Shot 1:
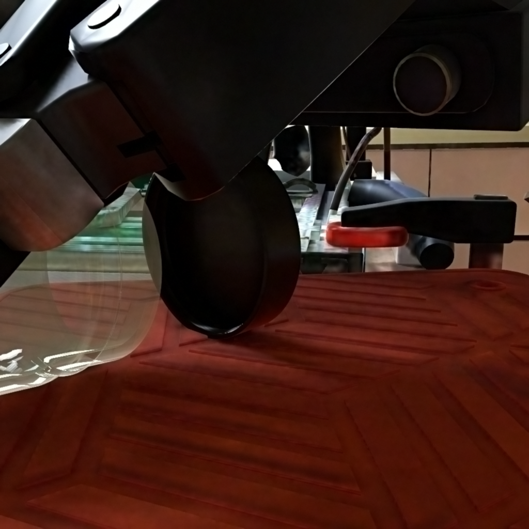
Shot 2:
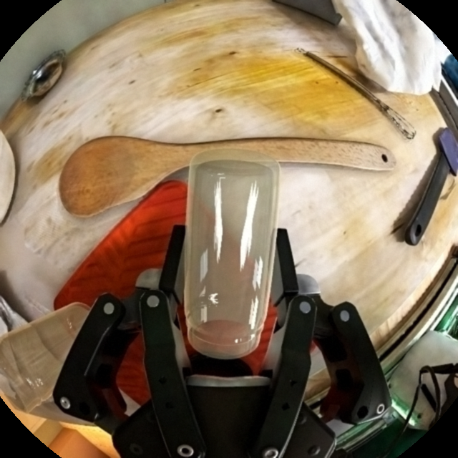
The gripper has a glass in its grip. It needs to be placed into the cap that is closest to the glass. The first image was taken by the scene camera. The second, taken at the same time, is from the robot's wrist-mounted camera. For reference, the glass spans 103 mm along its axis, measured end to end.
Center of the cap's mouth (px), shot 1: (198, 245)
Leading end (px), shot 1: (95, 264)
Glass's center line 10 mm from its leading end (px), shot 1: (57, 266)
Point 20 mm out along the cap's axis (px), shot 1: (133, 258)
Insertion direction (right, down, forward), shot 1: [0.70, -0.18, 0.69]
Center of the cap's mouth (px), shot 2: (217, 370)
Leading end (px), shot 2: (223, 335)
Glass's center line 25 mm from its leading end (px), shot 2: (226, 301)
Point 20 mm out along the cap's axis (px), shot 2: (221, 348)
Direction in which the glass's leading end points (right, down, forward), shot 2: [-0.07, 0.99, 0.10]
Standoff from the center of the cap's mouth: 30.1 mm
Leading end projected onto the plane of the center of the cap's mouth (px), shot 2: (217, 371)
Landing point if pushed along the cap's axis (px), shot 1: (198, 243)
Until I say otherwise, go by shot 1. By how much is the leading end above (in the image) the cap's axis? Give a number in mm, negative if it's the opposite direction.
0.5
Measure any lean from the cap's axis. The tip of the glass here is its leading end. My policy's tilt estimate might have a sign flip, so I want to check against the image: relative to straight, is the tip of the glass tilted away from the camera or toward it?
The tip is tilted away from the camera.
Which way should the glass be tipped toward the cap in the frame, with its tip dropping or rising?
rising
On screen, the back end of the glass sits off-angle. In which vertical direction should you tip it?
Down
